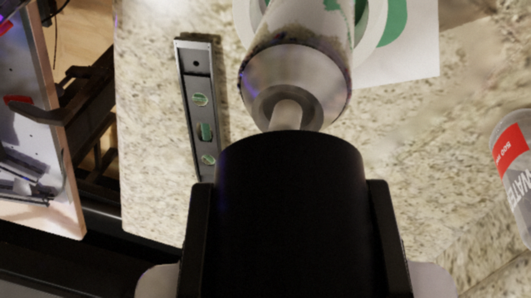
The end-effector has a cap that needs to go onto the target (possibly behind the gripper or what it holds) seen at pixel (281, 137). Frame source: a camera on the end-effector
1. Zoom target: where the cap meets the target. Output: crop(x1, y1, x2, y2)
crop(190, 18, 470, 298)
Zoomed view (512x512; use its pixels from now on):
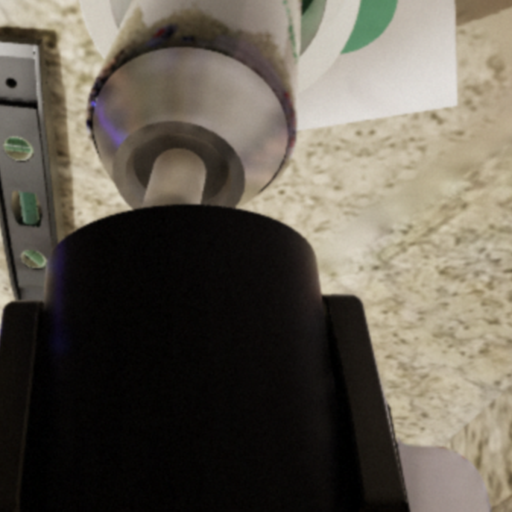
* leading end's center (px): (180, 275)
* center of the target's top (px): (167, 218)
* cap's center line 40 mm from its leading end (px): (188, 493)
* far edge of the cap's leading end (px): (159, 327)
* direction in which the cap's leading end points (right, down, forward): [0.00, -0.86, 0.50]
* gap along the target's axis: 15.8 mm
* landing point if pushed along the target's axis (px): (191, 222)
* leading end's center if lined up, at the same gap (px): (155, 270)
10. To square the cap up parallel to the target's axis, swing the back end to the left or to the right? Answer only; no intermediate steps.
left
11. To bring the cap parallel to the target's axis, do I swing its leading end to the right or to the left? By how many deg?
right, 13 deg
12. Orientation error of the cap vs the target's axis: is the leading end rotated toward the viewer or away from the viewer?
toward
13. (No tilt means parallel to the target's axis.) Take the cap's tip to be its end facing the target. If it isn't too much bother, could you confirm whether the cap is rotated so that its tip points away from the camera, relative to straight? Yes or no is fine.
No
